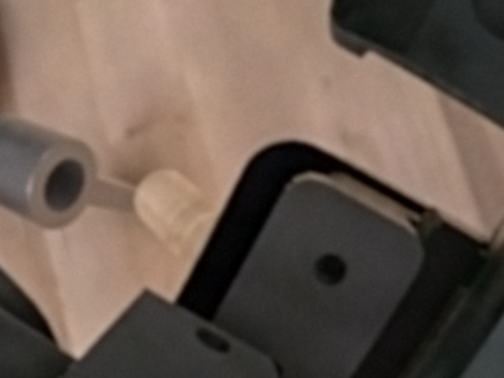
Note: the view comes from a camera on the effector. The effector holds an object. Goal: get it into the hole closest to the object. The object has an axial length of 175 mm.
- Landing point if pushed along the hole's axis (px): (78, 159)
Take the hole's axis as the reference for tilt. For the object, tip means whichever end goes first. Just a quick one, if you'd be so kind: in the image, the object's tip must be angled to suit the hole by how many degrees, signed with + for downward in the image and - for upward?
+15°
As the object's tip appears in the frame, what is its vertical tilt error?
Tip tilted up
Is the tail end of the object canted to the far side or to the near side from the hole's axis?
Near side
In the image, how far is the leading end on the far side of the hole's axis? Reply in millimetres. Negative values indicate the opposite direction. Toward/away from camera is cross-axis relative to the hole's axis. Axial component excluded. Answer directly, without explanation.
1
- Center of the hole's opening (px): (64, 185)
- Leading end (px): (153, 190)
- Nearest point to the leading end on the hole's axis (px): (138, 218)
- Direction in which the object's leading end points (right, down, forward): [-0.62, -0.51, 0.60]
